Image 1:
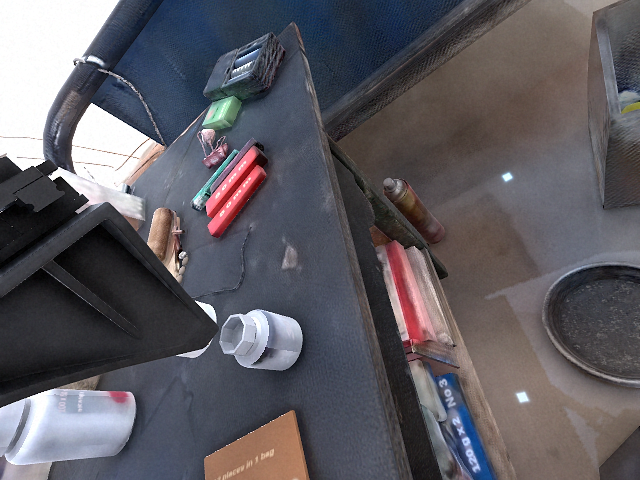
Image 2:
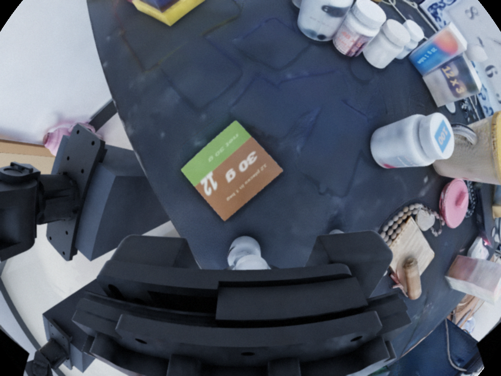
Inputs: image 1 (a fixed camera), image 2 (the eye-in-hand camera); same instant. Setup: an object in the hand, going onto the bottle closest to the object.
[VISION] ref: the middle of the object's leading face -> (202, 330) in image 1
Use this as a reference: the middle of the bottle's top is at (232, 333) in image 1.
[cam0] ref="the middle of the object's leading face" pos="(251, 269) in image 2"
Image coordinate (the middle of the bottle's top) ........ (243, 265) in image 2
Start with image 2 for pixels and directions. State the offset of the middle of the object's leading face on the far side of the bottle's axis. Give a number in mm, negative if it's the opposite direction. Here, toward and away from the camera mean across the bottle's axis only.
-3.0
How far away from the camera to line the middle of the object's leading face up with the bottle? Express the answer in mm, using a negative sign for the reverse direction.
+3.0
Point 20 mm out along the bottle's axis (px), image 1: (199, 326)
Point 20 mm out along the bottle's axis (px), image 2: (242, 275)
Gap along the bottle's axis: 13.3 mm
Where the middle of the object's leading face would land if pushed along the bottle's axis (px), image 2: (251, 262)
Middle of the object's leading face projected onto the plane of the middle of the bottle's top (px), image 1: (223, 334)
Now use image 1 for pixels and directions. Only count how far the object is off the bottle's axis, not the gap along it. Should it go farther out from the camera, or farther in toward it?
Farther in toward the camera, 7.7 mm.
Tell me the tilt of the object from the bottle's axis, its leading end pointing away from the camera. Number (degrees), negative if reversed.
-0.3
